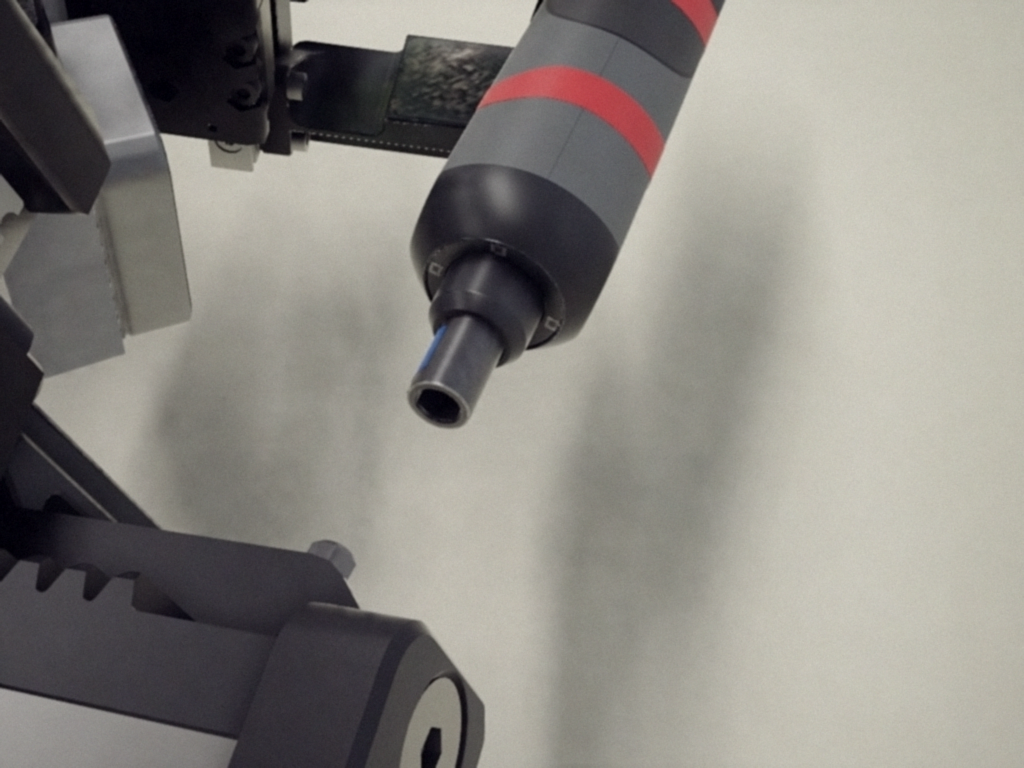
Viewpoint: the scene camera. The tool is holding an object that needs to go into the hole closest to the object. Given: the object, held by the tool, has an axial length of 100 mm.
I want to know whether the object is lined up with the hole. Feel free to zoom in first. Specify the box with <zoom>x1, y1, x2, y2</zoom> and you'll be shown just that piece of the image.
<zoom>180, 310, 510, 640</zoom>
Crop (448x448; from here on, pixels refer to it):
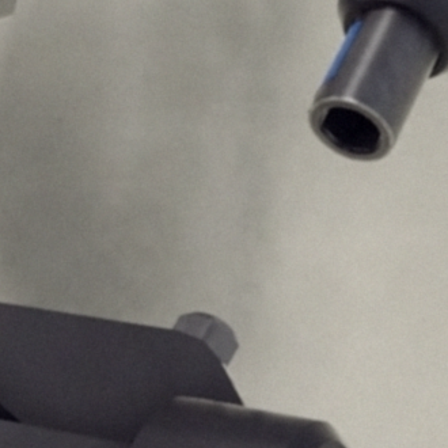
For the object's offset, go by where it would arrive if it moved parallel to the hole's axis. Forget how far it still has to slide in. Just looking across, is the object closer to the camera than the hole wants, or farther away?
closer
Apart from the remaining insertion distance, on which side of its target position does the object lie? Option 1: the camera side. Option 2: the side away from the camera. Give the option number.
1
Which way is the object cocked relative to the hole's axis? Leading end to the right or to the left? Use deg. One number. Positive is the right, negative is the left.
2
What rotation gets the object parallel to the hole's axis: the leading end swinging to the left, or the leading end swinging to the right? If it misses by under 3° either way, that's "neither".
neither
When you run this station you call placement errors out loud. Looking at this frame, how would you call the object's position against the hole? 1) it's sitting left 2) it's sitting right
1
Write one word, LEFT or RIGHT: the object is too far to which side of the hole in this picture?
LEFT
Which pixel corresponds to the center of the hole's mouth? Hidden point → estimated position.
[350, 131]
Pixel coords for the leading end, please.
[211, 330]
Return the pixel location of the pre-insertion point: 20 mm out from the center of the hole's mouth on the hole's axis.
[279, 271]
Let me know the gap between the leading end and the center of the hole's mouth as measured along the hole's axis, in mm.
32.5 mm
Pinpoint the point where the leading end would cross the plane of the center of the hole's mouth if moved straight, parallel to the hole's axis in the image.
[335, 91]
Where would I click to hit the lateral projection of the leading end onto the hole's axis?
[230, 369]
